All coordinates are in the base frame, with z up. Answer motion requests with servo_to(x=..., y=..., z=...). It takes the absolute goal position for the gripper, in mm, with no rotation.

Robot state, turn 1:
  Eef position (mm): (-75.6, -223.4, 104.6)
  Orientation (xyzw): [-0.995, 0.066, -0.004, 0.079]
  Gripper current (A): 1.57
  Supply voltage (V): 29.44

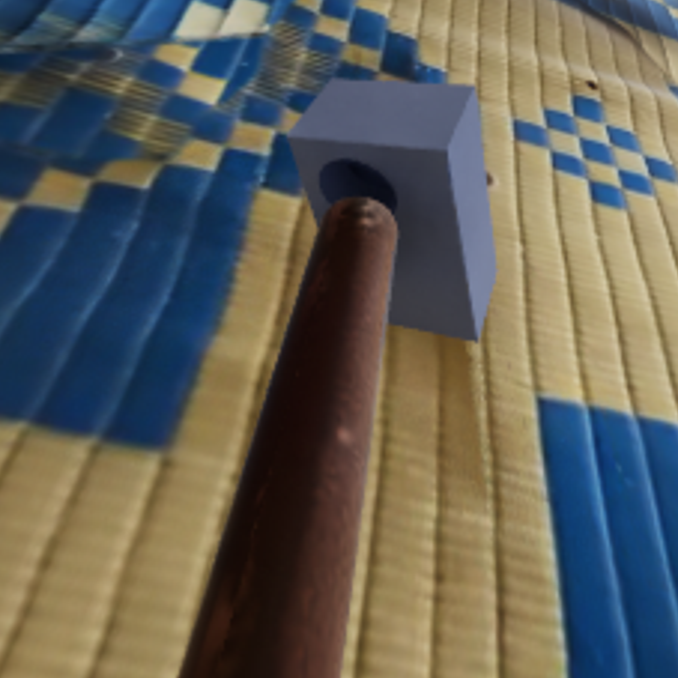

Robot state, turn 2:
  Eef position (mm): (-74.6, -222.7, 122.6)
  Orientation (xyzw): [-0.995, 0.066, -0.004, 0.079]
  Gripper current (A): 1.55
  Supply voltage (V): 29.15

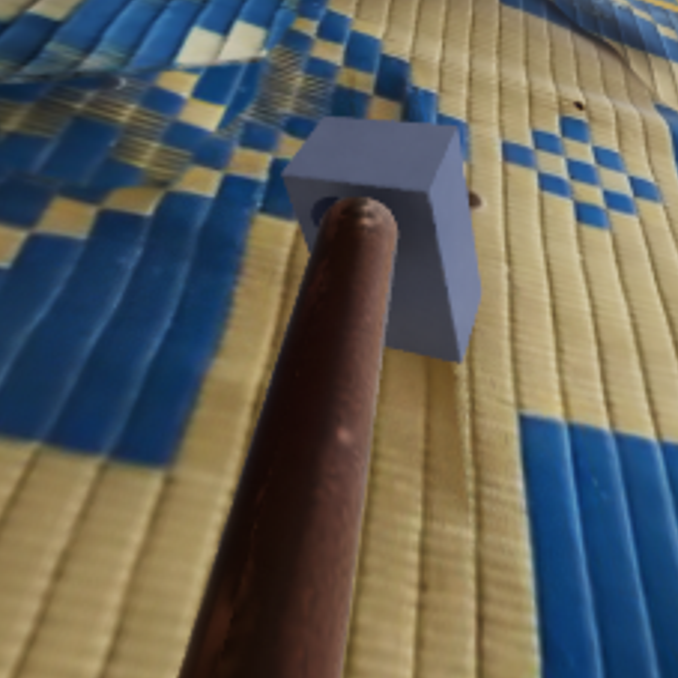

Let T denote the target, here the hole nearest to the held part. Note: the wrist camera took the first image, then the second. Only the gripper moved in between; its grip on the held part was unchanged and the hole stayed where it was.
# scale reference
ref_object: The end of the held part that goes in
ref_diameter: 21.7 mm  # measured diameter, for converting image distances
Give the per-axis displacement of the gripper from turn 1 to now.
(1.0, 0.7, 18.0)

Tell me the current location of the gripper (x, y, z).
(-74.6, -222.7, 122.6)

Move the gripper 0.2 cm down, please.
servo_to(x=-74.6, y=-222.7, z=120.6)
